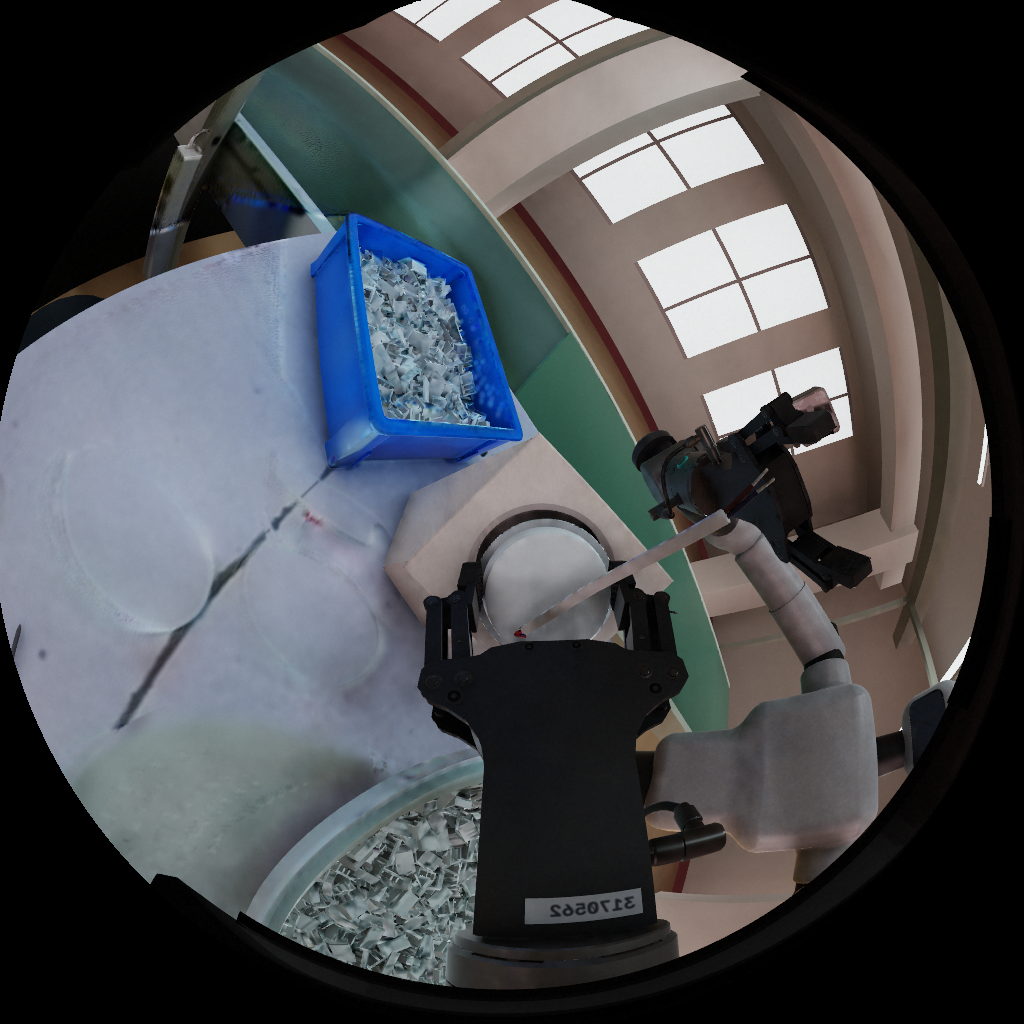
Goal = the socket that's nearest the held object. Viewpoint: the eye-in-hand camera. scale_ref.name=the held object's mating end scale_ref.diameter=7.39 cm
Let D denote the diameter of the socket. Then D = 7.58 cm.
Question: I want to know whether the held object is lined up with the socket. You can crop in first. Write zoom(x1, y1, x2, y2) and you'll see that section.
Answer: zoom(320, 390, 790, 860)
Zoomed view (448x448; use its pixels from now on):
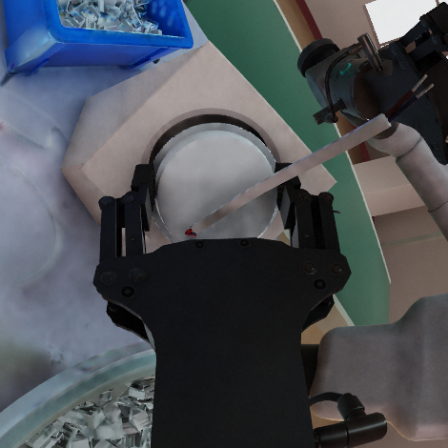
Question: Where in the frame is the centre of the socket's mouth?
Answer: [211, 180]
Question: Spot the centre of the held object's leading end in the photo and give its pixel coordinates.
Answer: [214, 190]
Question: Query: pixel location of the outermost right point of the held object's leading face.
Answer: [280, 181]
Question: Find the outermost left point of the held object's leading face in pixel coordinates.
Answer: [147, 198]
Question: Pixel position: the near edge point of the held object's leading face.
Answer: [206, 123]
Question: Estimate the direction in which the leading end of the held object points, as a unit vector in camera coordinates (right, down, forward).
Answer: [0.01, 0.08, 1.00]
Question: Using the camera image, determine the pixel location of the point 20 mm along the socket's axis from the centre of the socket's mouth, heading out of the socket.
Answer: [212, 192]
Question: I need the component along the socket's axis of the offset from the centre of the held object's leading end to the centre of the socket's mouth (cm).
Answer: 0.87 cm
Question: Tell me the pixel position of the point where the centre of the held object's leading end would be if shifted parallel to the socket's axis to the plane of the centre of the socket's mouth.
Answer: [214, 185]
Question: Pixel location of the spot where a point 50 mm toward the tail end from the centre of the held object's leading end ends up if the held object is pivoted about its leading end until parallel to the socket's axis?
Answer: [219, 229]
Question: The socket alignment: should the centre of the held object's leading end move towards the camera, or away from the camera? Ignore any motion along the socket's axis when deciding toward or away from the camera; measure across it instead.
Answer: Towards
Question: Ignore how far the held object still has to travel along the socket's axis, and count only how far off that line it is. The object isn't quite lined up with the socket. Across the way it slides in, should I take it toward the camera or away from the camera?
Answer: toward
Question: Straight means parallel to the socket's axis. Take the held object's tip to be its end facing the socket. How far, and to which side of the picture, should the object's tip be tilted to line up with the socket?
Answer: 3° to the right
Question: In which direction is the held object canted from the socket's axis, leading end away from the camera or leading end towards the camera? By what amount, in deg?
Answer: Away, 10°
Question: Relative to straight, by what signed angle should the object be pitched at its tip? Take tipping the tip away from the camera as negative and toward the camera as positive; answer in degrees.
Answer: +10°
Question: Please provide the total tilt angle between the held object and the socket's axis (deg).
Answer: 11°
